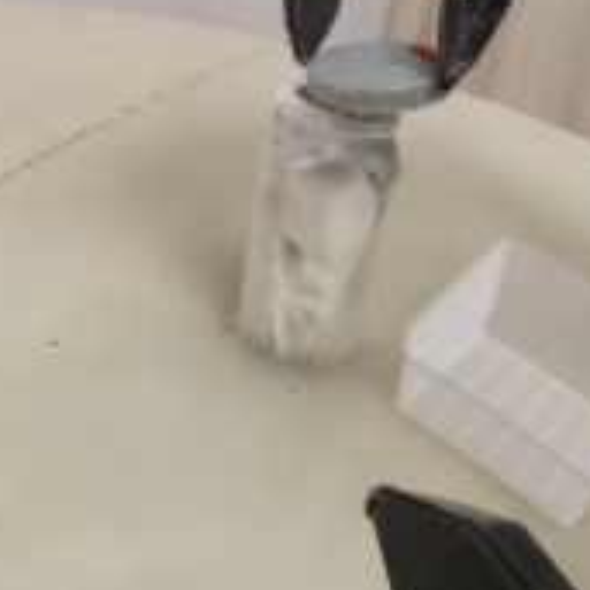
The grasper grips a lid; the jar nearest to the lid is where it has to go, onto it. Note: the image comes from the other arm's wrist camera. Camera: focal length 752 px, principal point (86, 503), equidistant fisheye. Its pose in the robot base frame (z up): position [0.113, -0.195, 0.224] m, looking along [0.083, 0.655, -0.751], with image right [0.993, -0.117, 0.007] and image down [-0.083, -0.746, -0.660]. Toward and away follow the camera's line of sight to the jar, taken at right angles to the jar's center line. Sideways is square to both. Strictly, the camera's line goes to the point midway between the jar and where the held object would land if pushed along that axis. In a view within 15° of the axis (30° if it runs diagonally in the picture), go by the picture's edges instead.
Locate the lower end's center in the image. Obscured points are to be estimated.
(380, 85)
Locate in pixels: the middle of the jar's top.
(340, 97)
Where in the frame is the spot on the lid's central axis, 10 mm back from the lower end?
(377, 59)
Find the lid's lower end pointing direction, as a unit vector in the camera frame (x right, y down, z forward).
[0.29, 0.60, 0.74]
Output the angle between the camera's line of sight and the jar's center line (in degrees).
74°
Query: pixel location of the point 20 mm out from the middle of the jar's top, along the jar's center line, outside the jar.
(348, 46)
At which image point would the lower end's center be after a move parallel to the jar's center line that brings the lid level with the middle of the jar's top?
(375, 112)
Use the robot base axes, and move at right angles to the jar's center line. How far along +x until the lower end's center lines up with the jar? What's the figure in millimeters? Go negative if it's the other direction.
-7.7
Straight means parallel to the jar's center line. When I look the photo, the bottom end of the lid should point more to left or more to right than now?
left
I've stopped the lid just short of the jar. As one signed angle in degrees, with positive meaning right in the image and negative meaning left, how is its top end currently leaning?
-16°
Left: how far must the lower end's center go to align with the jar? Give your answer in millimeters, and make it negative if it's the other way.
13.2
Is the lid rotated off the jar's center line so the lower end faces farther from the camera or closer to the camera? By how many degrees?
farther, 9°
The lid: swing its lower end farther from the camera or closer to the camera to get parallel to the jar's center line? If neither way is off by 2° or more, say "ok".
closer
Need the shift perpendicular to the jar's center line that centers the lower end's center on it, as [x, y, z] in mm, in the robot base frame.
[-7.7, 13.8, 0.0]
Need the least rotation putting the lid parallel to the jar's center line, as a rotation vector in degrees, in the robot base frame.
[0, 18, 0]
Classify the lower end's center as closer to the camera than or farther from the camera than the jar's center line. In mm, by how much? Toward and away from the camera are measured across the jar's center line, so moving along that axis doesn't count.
Unclear from this view: probably between 14.0 mm closer and 7.0 mm farther. I'd look again from closer, or from another side.
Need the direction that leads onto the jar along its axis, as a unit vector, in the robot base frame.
[0.00, 0.00, -1.00]
